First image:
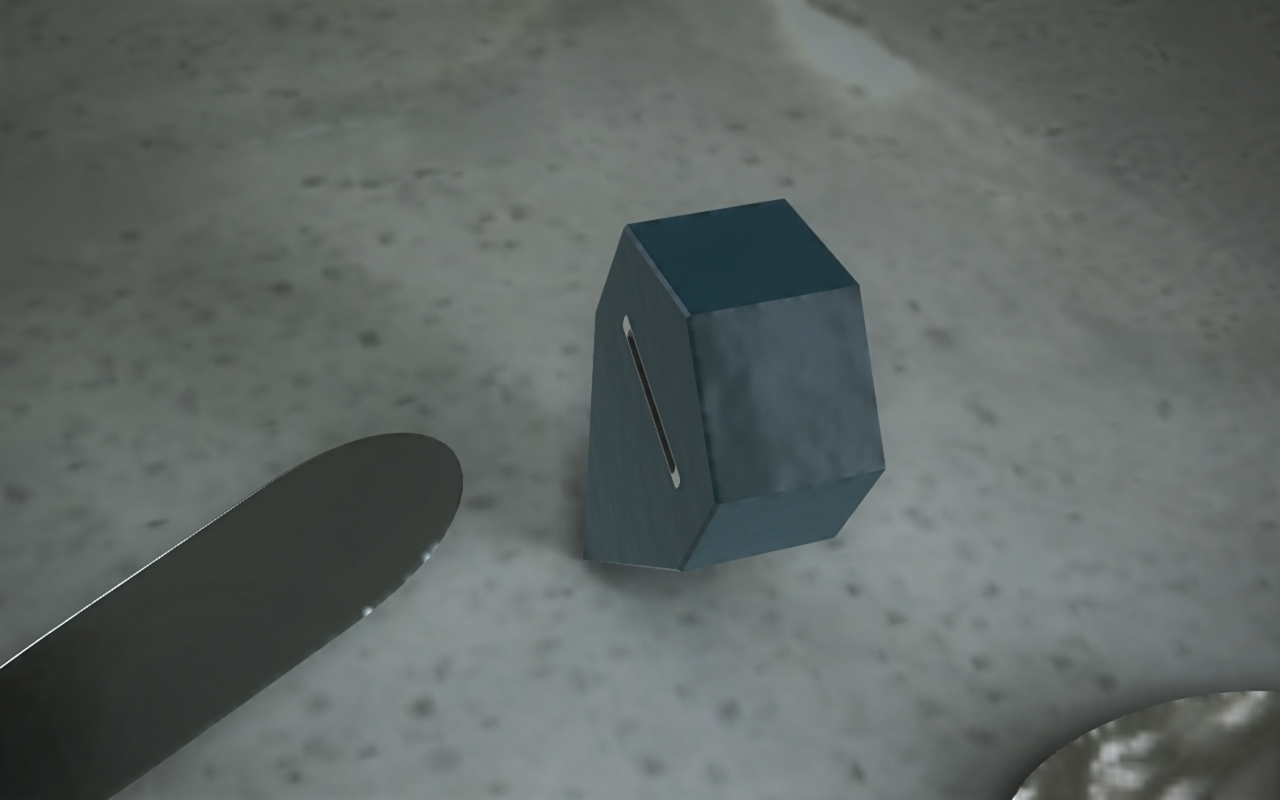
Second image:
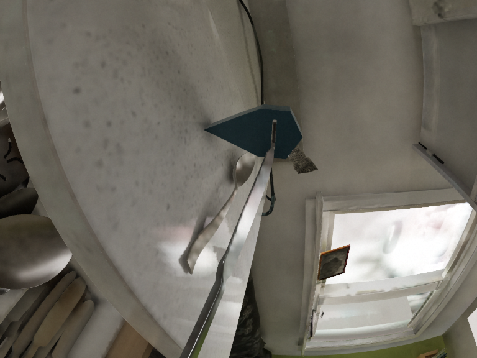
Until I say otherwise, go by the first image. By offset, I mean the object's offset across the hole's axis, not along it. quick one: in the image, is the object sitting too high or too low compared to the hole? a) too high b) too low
b

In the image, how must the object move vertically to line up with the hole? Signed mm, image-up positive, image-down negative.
+1.8 mm

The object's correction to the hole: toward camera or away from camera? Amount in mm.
Away from camera, 2.9 mm.

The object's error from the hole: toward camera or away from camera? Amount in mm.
Toward camera, 2.9 mm.

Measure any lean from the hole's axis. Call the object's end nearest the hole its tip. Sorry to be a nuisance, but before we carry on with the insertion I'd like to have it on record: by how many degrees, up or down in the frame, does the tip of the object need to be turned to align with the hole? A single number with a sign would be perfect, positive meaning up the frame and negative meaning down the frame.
-23.3°
